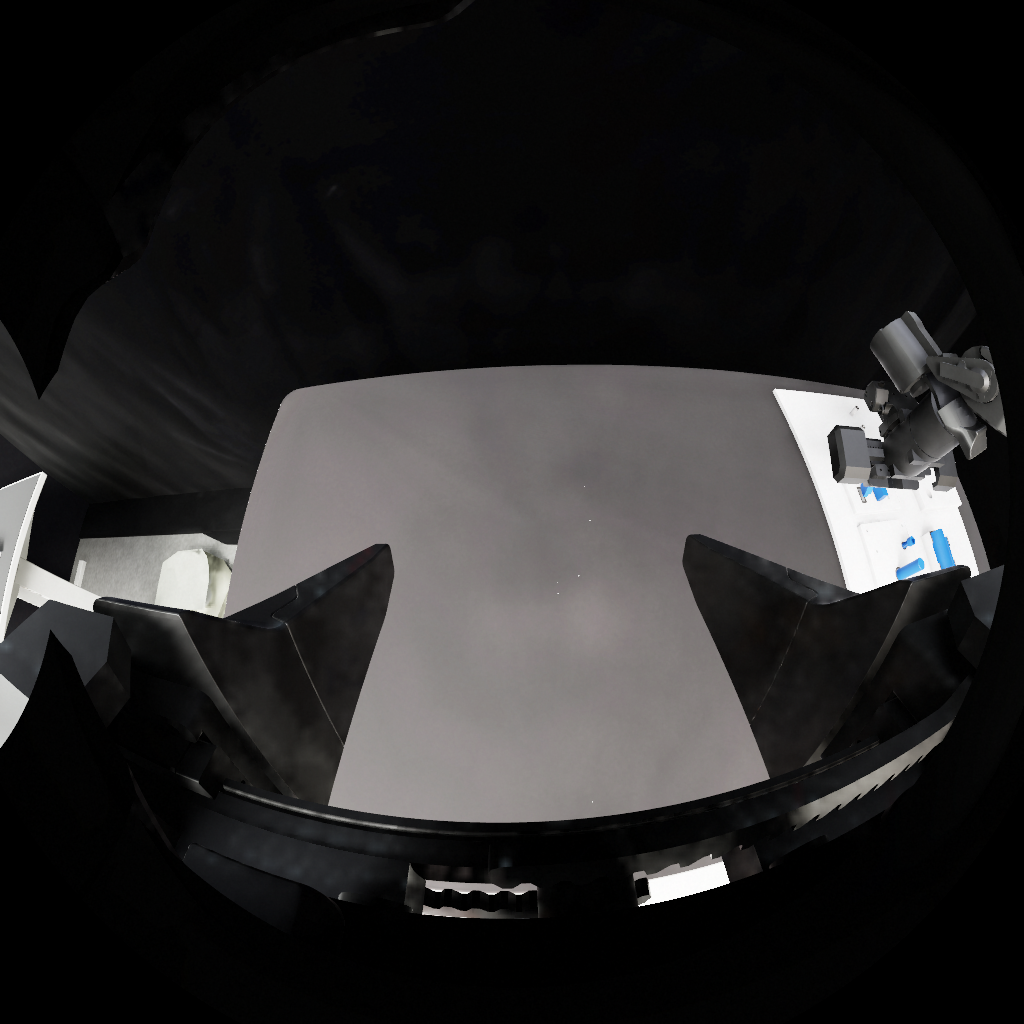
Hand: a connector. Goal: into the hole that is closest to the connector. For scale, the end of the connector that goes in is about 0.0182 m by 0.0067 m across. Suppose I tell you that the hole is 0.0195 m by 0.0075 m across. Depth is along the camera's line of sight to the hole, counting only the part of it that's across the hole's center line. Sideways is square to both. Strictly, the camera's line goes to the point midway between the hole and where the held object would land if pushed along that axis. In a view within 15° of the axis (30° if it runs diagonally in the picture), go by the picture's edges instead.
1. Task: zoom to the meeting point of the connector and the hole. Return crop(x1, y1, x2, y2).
crop(820, 460, 920, 560)
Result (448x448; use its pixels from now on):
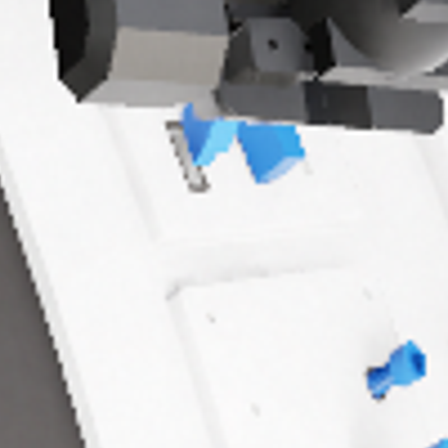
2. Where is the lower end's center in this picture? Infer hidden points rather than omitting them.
[194, 139]
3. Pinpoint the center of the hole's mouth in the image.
[187, 156]
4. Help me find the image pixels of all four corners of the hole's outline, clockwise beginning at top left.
[168, 127], [183, 127], [205, 184], [191, 185]
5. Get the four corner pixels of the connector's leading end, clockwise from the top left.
[179, 113], [196, 114], [209, 166], [192, 165]
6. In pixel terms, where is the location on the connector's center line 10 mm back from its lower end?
[207, 121]
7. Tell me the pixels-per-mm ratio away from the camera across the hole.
1.8
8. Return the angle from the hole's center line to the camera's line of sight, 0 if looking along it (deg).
54°
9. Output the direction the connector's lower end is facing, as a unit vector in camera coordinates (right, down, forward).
[0.29, 0.49, 0.82]
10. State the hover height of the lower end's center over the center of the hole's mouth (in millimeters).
5.2 mm
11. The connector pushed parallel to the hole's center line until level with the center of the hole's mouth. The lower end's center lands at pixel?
[184, 148]
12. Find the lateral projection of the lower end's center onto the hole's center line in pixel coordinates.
[197, 147]
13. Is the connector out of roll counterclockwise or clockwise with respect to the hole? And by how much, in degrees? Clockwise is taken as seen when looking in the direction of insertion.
Hard to tell from this view: somewhere between 29° clockwise and 3° counterclockwise. A closer look or another angle would help.
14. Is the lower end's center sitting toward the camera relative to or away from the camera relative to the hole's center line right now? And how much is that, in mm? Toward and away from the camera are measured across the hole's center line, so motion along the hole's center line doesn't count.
Unclear from this view: somewhere between 6.0 mm toward and 5.0 mm away. A closer look or another angle would help.
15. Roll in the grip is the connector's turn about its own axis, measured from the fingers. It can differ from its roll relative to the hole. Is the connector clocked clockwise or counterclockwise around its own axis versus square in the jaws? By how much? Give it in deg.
Unclear from this view: probably between 10° clockwise and 23° counterclockwise. A closer look or another angle would help.
